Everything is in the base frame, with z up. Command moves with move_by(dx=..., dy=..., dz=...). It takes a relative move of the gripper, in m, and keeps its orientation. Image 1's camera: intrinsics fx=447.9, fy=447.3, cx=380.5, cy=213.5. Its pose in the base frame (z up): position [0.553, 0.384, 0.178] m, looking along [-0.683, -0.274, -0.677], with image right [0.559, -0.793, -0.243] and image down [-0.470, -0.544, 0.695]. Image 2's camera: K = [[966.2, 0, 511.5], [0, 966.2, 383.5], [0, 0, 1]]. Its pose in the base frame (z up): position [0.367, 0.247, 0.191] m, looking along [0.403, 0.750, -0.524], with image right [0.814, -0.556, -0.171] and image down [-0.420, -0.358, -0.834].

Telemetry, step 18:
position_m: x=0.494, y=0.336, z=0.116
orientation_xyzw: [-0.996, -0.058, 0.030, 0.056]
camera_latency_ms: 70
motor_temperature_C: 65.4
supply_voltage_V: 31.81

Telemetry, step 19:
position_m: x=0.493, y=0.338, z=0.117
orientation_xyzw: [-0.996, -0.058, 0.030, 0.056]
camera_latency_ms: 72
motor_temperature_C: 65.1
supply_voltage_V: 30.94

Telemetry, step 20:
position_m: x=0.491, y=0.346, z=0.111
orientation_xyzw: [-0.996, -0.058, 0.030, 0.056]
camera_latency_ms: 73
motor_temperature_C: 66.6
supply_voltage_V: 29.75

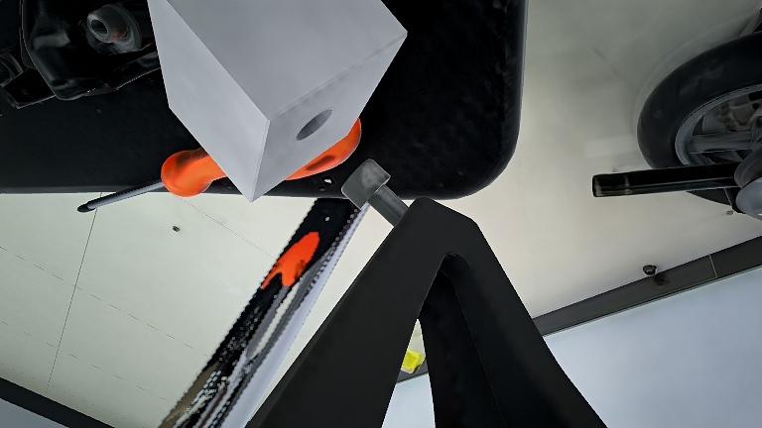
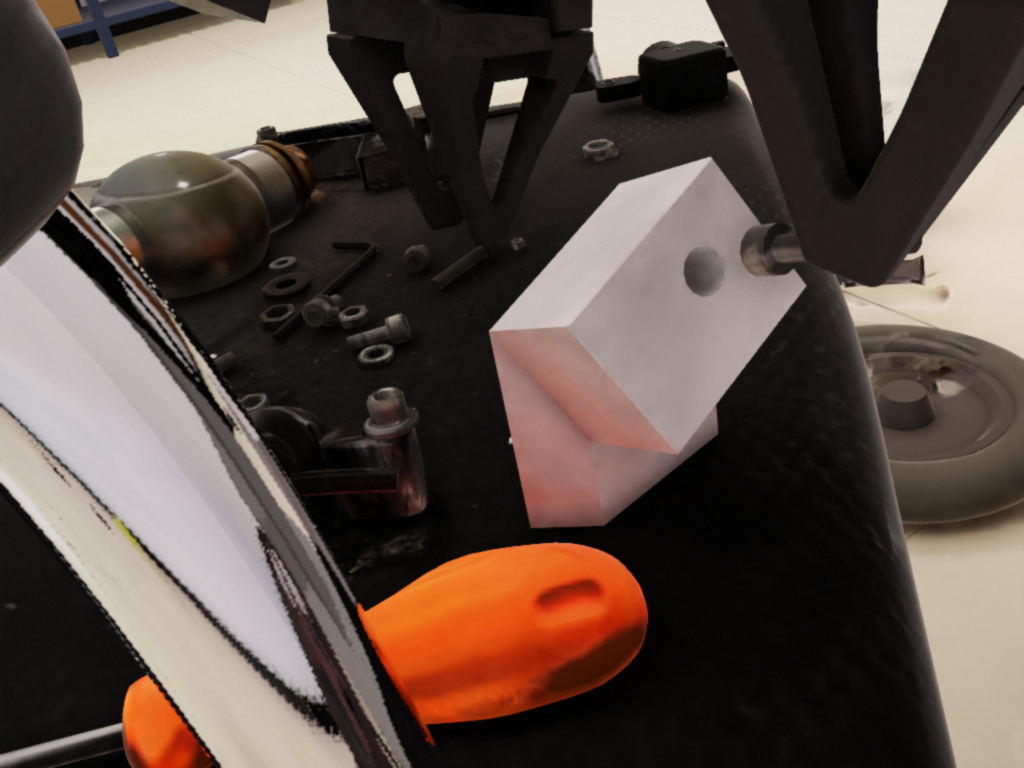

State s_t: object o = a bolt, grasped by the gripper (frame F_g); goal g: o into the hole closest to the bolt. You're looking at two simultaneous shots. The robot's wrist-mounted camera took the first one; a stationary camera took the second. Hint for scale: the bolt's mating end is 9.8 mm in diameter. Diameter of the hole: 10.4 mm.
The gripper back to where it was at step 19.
move_by(dx=0.002, dy=-0.008, dz=0.006)
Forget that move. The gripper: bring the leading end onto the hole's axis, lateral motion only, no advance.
move_by(dx=-0.002, dy=-0.001, dz=-0.002)
